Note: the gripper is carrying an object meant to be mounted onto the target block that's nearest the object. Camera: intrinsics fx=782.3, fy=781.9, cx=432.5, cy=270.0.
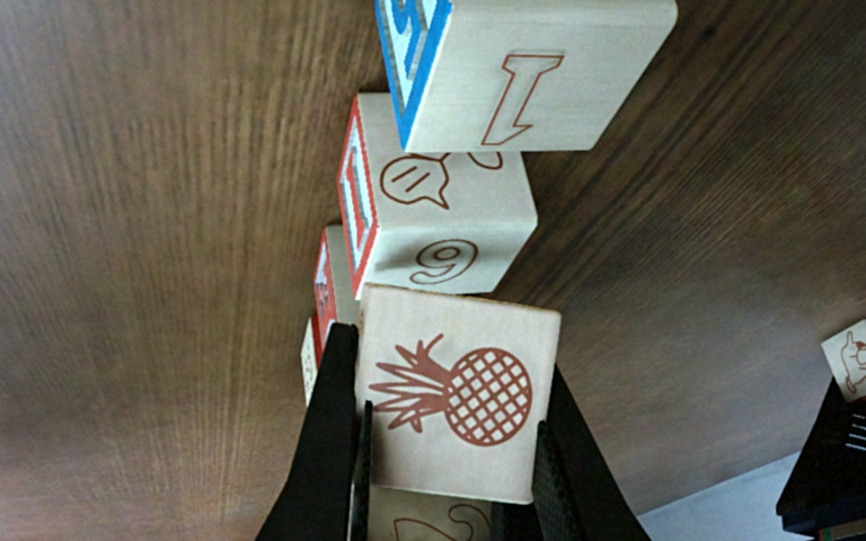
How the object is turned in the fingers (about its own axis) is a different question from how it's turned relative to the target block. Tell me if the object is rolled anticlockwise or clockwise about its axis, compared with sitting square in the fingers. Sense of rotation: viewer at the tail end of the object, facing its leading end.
anticlockwise

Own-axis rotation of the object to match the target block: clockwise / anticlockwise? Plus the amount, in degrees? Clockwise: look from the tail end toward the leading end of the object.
clockwise, 6 degrees

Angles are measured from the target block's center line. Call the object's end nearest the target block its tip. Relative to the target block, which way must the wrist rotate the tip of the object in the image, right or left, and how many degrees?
Left, 20 degrees

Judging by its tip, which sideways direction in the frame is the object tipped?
Right

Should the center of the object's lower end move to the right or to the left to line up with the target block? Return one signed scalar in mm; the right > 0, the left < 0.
-1.2

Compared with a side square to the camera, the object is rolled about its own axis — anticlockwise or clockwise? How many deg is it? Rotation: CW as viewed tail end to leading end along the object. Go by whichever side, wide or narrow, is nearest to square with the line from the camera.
clockwise, 9 degrees

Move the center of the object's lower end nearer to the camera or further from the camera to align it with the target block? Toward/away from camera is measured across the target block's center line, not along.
further

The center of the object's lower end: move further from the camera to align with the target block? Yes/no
yes

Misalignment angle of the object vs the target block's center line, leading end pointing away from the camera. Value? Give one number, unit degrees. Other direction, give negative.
-23

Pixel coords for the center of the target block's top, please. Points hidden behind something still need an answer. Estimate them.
(441, 265)

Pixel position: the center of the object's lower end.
(454, 295)

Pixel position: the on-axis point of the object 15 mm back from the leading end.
(441, 383)

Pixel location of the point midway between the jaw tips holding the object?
(436, 362)

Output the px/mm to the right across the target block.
5.3

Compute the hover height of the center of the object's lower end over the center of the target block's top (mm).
11.6 mm

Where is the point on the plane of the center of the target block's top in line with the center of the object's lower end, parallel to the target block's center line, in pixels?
(442, 235)

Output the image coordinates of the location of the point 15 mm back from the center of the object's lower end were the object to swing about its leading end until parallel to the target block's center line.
(471, 379)
